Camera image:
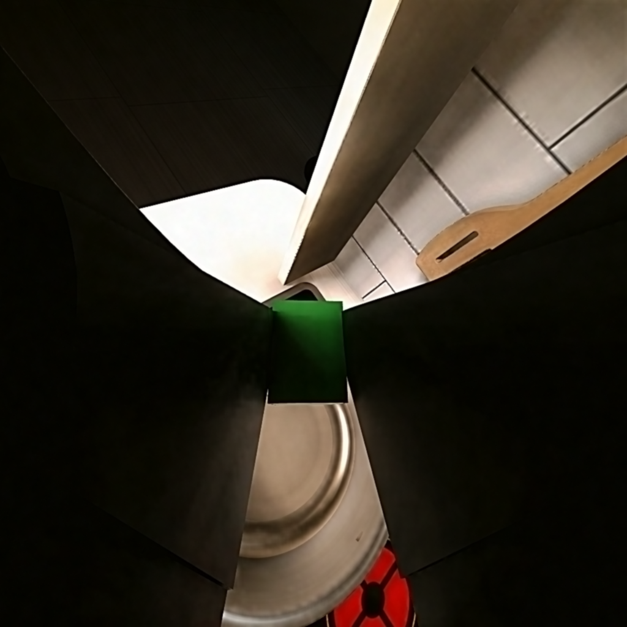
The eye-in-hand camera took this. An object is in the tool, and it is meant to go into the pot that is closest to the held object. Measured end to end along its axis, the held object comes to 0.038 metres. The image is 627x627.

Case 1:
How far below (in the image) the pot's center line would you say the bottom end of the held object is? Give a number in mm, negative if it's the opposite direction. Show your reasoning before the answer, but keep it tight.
Leading end at (304, 365), pot at (291, 450)
Gap along the axis ≈ 10.1 mm
Pushed straight in, it lands at (298, 368)
Its miss has a component of 81.2 px toward the top of the picture
Scale that way ≈ 2.15 px/mm
Offset = 81.2 / 2.15 = 37.8 mm
Answer: -37.8

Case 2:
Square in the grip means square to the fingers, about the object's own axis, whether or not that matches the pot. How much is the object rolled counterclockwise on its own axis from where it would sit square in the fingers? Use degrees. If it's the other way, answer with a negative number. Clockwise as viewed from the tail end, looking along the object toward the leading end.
-1

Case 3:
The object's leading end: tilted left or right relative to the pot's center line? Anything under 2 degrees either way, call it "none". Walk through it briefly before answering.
Leading end at (304, 365)
30 mm back along its center line: (306, 352)
If it were straight, that would be at (326, 352)
The difference has a component of 18.6 px left
At about 2.48 px/mm, that's 18.6 / 2.48 = 7.5 mm
Its tail end leans asin(7.5 / 30) = 14° that way, so its leading end points right
Answer: Right
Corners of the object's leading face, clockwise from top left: (278, 329), (329, 330), (332, 404), (275, 405)
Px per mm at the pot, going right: 2.1
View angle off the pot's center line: 16 degrees
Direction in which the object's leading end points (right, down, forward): [-0.07, 0.35, 0.93]
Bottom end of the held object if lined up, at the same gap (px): (297, 453)
